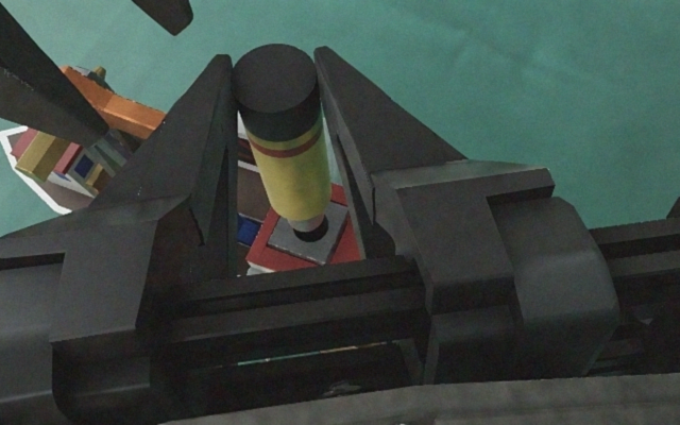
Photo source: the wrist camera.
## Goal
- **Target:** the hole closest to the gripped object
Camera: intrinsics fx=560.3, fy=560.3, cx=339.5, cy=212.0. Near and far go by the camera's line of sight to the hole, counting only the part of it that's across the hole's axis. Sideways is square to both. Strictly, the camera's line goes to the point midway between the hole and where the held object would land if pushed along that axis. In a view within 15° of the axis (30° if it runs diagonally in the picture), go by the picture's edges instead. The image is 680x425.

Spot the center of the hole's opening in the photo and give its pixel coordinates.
(310, 225)
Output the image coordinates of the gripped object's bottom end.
(306, 218)
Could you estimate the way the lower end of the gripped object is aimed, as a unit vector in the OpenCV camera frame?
[0.05, 0.44, 0.90]
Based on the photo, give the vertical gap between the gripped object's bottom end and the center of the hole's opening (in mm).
14 mm
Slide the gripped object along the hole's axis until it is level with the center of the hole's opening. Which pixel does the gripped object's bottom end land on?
(312, 231)
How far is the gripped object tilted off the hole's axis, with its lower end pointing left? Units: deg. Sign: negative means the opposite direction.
5
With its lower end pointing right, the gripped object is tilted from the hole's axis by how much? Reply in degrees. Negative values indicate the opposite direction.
-5
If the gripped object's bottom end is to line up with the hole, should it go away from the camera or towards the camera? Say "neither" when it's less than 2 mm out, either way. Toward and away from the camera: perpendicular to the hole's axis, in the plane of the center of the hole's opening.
Away
